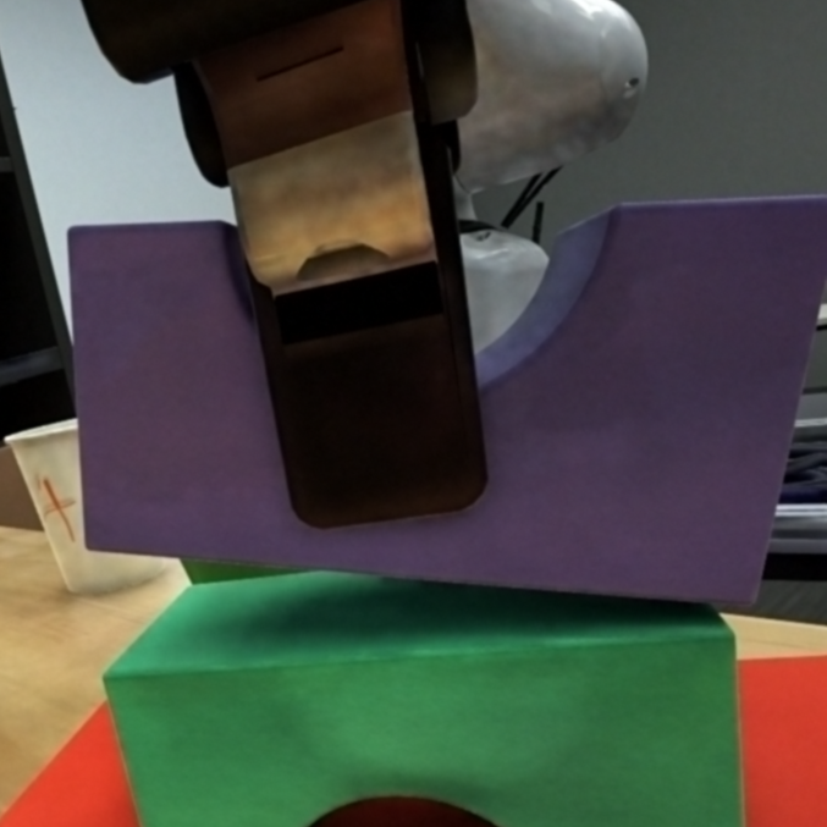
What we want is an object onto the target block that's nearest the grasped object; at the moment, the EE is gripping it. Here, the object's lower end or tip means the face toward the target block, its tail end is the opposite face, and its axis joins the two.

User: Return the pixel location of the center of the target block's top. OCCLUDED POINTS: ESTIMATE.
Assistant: (387, 600)
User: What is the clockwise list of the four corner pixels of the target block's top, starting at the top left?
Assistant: (182, 582), (656, 533), (746, 630), (96, 672)
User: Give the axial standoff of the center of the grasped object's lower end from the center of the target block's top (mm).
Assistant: 9.7
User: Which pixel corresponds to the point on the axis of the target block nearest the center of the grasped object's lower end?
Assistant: (378, 534)
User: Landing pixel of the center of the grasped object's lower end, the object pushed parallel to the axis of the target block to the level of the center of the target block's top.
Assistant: (399, 598)
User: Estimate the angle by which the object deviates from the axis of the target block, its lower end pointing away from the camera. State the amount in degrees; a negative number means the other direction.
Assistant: 2.1
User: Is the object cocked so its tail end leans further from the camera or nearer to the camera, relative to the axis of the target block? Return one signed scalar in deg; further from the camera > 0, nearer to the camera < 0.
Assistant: -2.1
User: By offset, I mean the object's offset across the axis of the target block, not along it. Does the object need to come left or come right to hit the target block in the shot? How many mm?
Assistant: Left, 1.6 mm
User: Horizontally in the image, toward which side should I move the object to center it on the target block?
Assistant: The left.
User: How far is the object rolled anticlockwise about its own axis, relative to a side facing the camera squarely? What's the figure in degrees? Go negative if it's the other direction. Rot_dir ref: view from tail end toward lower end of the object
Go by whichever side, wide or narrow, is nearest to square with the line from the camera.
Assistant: -1.0
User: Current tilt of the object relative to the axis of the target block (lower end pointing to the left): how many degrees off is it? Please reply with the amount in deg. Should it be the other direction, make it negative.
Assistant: 11.6
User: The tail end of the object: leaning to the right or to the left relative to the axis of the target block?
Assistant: Right
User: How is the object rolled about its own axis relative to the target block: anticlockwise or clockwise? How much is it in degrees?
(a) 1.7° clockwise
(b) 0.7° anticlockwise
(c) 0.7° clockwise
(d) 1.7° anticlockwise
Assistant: d
